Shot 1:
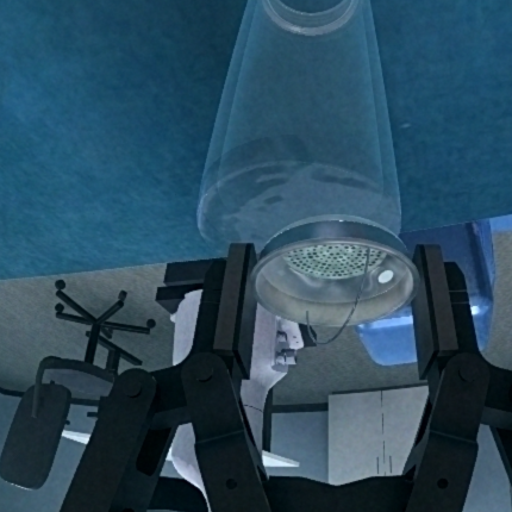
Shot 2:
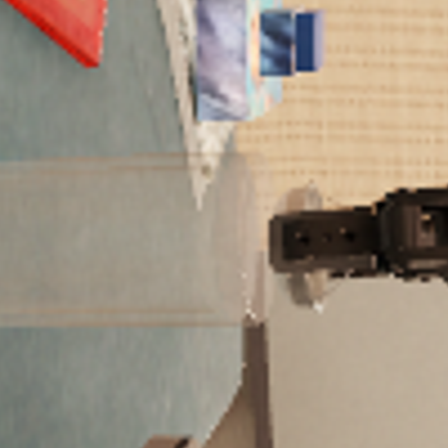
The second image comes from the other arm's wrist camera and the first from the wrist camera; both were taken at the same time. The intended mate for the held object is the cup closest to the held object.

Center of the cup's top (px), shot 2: (260, 237)
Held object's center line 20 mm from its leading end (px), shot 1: (334, 304)
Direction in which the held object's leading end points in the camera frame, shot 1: [0.00, -0.75, 0.67]

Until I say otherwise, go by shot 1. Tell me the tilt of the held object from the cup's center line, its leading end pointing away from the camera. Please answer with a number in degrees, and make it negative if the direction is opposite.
3.0

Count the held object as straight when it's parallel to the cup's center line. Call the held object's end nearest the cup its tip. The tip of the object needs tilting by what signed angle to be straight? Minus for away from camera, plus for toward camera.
+3.0°

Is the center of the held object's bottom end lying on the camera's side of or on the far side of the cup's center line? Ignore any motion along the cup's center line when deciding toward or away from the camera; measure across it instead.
Far side
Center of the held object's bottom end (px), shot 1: (334, 249)
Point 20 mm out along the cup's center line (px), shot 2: (311, 237)
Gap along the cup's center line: 5 mm

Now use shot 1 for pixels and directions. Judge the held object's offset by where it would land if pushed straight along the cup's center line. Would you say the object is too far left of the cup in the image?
No

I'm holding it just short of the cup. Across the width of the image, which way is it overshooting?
To the right.
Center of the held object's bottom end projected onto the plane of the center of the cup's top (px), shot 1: (334, 236)
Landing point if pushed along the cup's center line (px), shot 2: (266, 248)
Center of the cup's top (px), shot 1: (298, 231)
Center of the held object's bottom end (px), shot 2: (279, 248)
